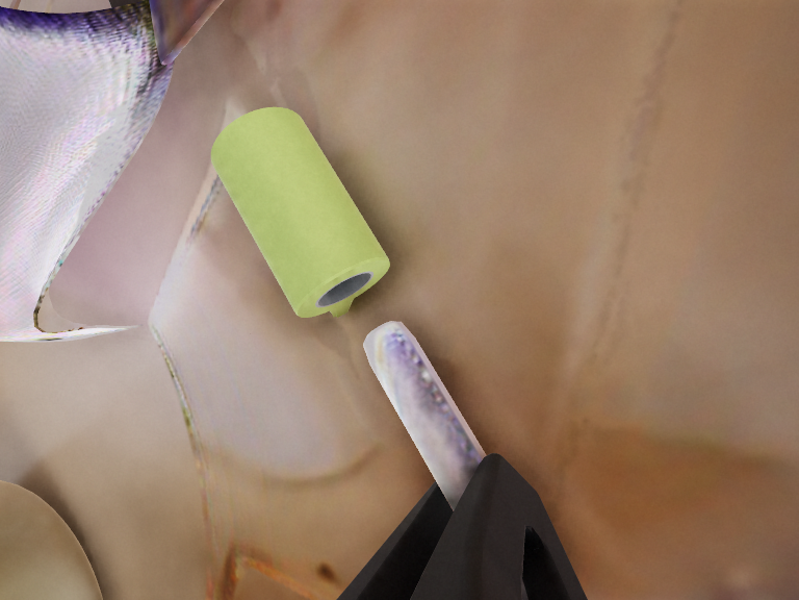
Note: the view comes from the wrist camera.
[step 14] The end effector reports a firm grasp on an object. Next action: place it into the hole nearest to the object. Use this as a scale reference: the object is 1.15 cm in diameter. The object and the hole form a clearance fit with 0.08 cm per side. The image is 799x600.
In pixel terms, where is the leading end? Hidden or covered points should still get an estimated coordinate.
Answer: [379, 329]
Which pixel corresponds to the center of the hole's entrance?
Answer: [345, 289]
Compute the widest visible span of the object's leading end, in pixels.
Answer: 45 px
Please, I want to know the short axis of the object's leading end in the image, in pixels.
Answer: 9 px
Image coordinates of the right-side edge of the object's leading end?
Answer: [399, 317]
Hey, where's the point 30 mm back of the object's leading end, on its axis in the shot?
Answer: [451, 451]
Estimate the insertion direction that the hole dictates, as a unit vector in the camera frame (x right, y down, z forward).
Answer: [-0.51, -0.84, 0.17]
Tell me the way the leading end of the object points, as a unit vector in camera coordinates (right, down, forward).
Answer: [-0.51, -0.83, 0.24]
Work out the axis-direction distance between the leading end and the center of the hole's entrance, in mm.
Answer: 11 mm
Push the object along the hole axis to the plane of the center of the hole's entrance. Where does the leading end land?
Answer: [355, 287]
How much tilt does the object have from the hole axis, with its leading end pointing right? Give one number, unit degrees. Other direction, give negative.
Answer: 0
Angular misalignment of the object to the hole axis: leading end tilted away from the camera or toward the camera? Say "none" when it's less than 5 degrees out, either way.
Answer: none
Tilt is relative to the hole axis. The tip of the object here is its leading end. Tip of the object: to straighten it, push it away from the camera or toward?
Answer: Toward
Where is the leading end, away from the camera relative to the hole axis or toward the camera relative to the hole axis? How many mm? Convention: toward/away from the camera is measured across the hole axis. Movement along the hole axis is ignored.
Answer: away, 3 mm
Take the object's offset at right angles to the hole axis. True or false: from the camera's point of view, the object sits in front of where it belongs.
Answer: False
